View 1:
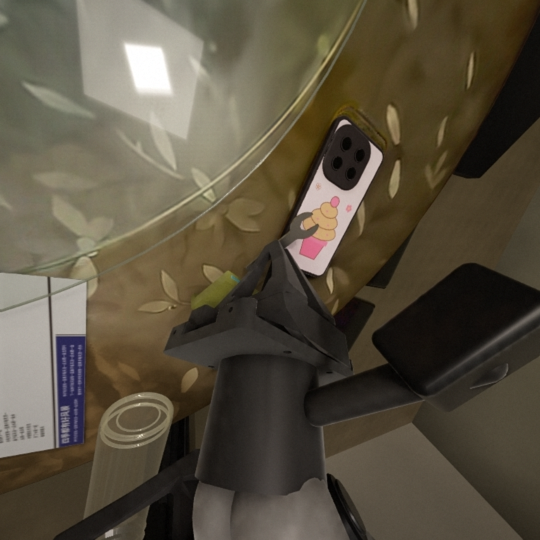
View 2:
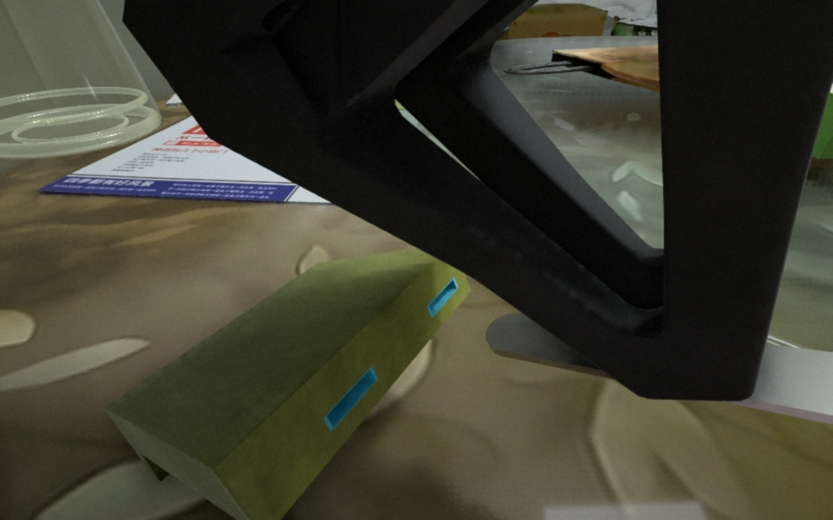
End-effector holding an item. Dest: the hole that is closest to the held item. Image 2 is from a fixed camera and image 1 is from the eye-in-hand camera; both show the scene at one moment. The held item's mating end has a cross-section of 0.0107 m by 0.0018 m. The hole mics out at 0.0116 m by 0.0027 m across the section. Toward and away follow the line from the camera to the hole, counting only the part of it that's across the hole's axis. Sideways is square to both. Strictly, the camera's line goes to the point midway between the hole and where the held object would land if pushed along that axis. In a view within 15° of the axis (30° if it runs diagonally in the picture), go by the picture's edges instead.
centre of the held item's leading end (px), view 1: (247, 270)
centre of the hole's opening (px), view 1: (236, 279)
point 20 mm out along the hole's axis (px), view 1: (251, 268)
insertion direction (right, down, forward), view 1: [-0.73, 0.53, 0.43]
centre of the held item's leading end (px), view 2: (489, 330)
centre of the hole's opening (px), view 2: (443, 296)
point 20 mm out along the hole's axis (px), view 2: (523, 293)
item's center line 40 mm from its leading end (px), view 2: (724, 368)
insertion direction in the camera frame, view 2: [-0.76, 0.10, 0.64]
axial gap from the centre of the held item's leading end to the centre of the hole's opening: 11.3 mm
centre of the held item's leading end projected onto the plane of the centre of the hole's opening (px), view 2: (446, 329)
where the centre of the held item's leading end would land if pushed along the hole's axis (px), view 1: (239, 276)
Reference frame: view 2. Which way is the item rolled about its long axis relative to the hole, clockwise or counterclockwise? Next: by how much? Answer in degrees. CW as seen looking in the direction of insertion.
counterclockwise, 9°
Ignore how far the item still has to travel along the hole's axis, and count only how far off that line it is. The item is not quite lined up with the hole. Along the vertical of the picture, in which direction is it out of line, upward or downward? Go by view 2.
Downward
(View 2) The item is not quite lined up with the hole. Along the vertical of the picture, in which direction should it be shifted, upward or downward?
Upward
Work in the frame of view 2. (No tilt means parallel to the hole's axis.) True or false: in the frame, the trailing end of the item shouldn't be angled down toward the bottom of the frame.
True
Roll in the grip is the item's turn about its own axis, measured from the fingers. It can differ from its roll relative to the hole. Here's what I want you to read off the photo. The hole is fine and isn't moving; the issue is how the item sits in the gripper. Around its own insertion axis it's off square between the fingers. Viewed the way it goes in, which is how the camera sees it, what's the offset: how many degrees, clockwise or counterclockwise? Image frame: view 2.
5 degrees counterclockwise
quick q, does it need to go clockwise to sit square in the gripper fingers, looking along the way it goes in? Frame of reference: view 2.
yes
